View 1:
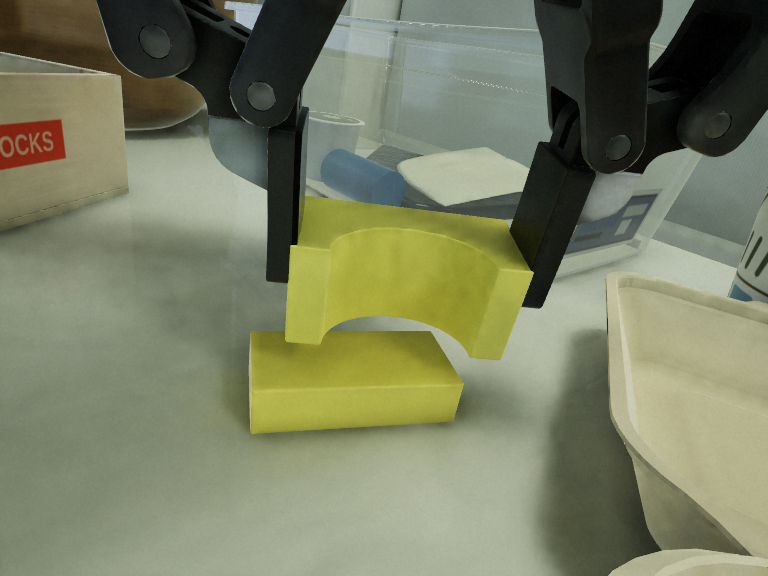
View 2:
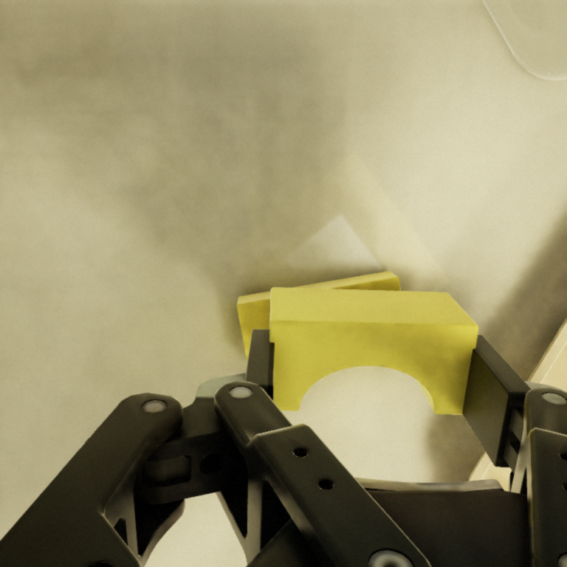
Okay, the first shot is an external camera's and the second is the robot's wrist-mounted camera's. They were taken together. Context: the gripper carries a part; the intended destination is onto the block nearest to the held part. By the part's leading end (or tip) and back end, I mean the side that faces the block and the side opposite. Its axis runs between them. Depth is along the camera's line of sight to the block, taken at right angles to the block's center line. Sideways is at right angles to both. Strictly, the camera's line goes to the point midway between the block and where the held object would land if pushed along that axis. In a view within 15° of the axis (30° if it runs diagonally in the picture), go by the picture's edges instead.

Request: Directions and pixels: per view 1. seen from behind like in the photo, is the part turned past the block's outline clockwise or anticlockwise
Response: clockwise

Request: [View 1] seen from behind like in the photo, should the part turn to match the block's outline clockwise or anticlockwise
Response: anticlockwise

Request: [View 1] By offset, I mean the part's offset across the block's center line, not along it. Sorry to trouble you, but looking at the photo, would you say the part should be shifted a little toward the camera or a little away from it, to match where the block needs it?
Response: toward

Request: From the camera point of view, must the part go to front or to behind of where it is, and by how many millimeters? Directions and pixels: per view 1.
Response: To front, 4.7 mm

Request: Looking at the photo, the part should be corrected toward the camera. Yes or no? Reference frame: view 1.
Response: Yes

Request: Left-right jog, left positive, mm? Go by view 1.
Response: 9.0 mm

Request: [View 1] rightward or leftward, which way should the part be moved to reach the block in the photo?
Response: leftward

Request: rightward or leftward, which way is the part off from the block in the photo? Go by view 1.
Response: rightward

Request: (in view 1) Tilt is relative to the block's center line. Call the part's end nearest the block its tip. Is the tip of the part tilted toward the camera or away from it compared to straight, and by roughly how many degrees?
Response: Away from the camera, 8°

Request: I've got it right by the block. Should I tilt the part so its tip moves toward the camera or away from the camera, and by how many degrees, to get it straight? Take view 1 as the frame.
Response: Tip toward the camera, 8°
